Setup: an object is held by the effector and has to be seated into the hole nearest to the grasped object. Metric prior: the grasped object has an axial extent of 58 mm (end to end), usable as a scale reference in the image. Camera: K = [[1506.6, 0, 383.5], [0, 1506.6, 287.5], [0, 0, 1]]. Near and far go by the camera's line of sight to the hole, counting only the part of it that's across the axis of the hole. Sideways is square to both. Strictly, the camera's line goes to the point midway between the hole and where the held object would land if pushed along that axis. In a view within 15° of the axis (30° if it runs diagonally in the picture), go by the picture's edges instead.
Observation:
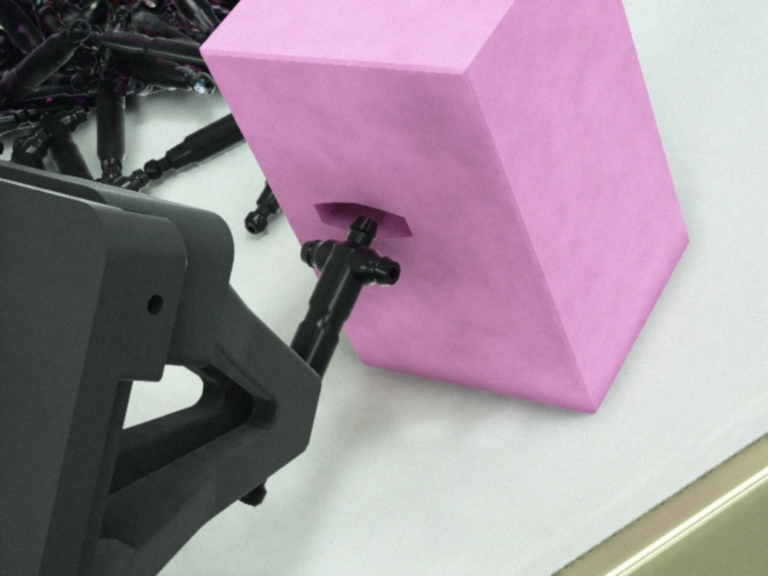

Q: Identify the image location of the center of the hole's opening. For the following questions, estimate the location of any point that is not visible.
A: [362, 220]
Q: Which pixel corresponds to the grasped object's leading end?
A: [367, 220]
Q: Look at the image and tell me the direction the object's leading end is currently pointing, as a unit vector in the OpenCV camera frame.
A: [0.38, -0.90, 0.20]
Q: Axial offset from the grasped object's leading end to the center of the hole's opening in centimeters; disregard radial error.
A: 0.21 cm
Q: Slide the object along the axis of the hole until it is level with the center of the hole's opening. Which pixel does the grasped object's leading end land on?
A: [372, 213]
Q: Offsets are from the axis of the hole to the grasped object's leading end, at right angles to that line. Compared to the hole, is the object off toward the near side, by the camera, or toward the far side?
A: Toward the near side, 4.1 mm.
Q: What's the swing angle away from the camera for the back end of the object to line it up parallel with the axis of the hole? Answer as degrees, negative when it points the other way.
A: -18.3
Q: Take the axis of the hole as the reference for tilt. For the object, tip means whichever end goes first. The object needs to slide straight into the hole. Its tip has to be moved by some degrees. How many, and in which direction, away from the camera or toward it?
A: 18.3 degrees, away from the camera.
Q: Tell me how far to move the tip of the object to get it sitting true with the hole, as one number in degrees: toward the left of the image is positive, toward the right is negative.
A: -11.5°
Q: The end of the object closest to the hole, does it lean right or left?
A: It leans left.
